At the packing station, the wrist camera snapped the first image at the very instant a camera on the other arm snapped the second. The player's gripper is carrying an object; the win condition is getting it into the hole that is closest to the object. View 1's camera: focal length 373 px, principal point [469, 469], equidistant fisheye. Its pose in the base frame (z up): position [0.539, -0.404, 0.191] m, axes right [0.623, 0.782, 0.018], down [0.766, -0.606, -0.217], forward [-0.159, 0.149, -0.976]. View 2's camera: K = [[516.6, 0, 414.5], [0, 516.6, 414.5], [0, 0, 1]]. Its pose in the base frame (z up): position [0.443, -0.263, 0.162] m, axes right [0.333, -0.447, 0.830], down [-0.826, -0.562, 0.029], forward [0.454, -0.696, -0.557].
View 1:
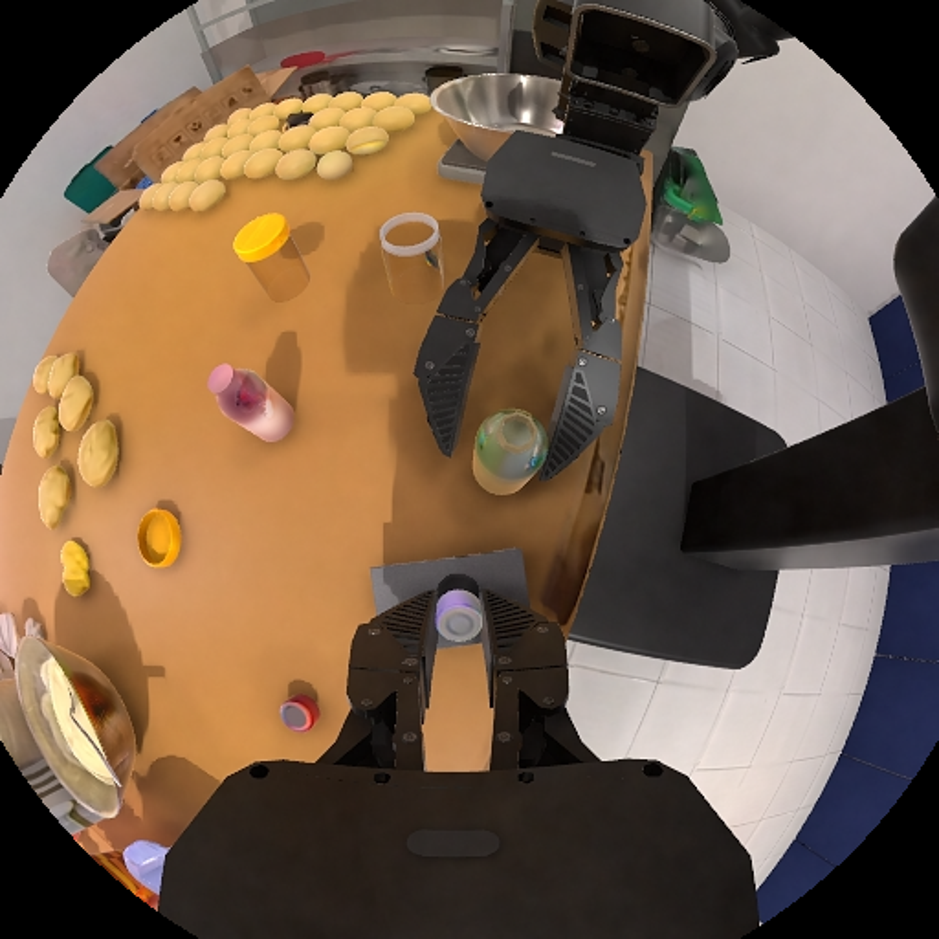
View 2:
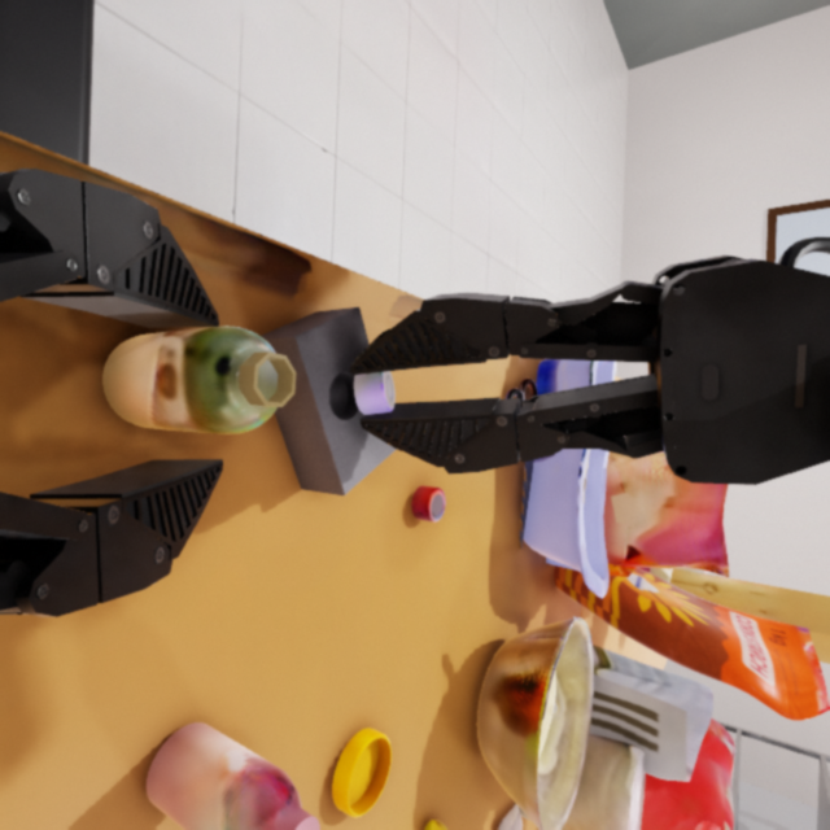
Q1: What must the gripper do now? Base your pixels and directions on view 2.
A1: Swing the object's back end 7° toward the bottom of the picture and 22° to the near side, pivoting on its leading end. Move the object 2.0 mm toward the bottom of the picture and 5.6 mm to the near side. Then push it straight in.
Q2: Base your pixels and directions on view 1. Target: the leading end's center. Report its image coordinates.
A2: [458, 607]
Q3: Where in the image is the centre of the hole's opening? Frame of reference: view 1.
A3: [458, 595]
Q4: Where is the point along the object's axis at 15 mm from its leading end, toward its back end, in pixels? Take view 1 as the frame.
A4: [459, 623]
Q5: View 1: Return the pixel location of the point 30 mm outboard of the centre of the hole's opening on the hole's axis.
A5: [457, 603]
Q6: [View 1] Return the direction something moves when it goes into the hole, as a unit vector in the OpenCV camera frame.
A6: [-0.02, 0.22, 0.98]
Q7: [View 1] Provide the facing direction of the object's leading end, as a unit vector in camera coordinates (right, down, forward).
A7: [-0.04, -0.18, 0.98]
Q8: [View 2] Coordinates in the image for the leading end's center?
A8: [360, 392]
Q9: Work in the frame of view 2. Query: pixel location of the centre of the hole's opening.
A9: [345, 396]
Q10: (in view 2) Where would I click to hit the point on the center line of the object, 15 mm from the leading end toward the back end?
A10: [389, 388]
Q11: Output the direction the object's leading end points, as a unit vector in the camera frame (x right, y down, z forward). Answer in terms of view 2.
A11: [-0.97, 0.11, 0.21]
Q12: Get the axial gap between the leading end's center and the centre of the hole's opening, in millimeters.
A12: 5.0 mm
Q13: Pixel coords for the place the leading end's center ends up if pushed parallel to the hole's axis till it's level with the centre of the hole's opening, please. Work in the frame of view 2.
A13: [353, 392]
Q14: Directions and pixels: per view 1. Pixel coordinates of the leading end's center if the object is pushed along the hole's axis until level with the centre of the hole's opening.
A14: [458, 606]
